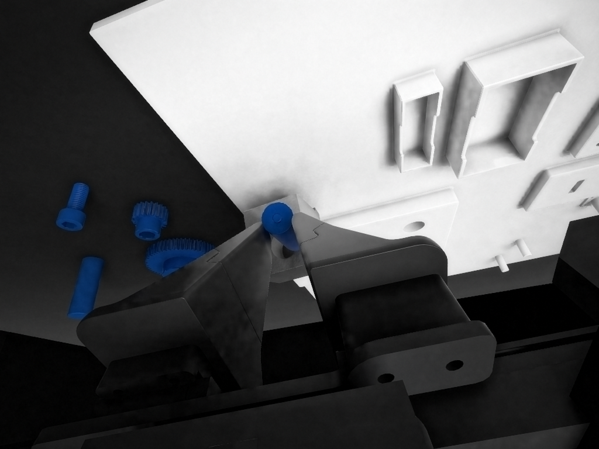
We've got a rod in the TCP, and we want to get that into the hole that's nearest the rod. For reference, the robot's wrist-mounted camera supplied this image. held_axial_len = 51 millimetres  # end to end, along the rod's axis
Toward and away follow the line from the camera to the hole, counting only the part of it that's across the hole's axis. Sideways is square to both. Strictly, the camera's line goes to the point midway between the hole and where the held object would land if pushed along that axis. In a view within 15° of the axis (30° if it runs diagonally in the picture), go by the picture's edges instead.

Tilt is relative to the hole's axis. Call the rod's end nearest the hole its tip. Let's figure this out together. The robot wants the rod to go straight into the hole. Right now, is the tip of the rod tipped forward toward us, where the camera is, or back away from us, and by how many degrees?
Back away from us, 11 degrees.

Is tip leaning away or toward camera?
away

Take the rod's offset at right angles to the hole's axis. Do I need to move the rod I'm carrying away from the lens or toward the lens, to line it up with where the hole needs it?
I need to move it away from the lens.

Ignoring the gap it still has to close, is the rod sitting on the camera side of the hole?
Yes

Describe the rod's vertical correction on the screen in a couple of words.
Move it down
